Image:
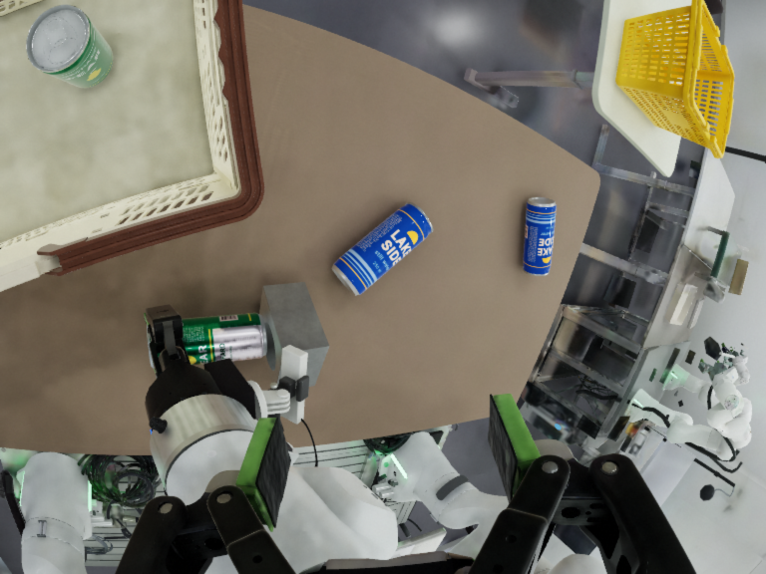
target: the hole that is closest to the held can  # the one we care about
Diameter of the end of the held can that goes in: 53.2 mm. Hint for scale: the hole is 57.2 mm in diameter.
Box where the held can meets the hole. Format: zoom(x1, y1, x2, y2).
zoom(180, 250, 310, 380)
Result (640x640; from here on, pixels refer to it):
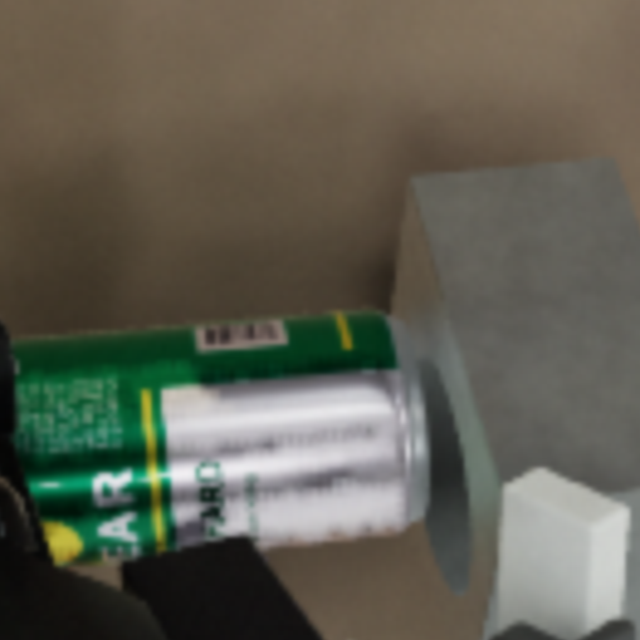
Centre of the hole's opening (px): [439, 475]
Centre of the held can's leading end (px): [410, 418]
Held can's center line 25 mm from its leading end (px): [308, 428]
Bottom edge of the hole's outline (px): [458, 596]
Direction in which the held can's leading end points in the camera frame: [0.89, -0.06, 0.45]
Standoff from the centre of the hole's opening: 3.6 mm
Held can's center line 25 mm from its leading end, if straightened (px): [309, 431]
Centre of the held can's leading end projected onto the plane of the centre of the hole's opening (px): [425, 416]

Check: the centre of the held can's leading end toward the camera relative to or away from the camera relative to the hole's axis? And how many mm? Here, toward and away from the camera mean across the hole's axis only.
Can't tell exactly from this view: somewhere between 3.0 mm toward and 20.0 mm away. I'd look again from closer, or from another side.

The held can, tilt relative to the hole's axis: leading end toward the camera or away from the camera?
Toward

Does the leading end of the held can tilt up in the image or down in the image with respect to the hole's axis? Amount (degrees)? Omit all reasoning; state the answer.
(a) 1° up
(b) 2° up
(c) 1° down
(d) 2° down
d
